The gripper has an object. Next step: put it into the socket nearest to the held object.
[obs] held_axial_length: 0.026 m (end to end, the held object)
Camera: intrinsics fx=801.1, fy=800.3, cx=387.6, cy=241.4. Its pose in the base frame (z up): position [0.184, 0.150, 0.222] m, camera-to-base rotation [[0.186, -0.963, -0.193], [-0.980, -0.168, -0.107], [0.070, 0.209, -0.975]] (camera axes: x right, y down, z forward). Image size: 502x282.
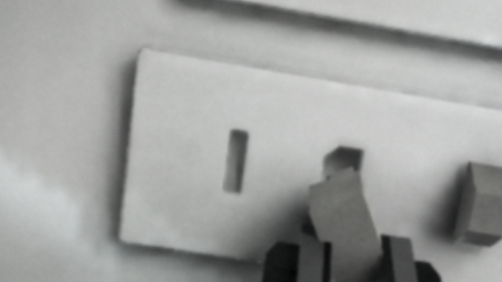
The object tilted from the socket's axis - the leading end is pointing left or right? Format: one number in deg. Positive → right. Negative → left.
-1
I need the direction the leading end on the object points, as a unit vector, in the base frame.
[0.21, 0.05, -0.98]
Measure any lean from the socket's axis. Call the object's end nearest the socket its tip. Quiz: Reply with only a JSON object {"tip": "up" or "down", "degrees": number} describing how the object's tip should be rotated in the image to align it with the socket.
{"tip": "down", "degrees": 13}
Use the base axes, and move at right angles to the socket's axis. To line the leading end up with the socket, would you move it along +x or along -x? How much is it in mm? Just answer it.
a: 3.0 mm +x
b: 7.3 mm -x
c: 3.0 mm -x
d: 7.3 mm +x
a
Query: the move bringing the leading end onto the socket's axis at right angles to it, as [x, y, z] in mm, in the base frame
[3.0, 2.3, 0.0]
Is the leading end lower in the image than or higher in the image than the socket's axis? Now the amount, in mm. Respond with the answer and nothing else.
3.4 mm lower
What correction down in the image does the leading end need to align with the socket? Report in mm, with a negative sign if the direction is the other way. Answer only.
-3.4
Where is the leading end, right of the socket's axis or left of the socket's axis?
Right
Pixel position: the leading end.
x=346, y=201
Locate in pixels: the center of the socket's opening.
x=339, y=182
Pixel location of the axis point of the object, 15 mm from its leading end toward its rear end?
x=349, y=225
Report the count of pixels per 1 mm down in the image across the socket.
3.8
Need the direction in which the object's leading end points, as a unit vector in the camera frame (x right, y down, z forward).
[-0.08, -0.42, 0.90]
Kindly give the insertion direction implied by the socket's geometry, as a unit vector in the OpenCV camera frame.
[-0.07, -0.21, 0.98]
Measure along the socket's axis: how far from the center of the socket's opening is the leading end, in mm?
Hard to tell from nearly end-on: about 7 to 29 mm. A look from the side would help.
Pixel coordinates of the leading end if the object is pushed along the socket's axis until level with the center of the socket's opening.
x=346, y=194
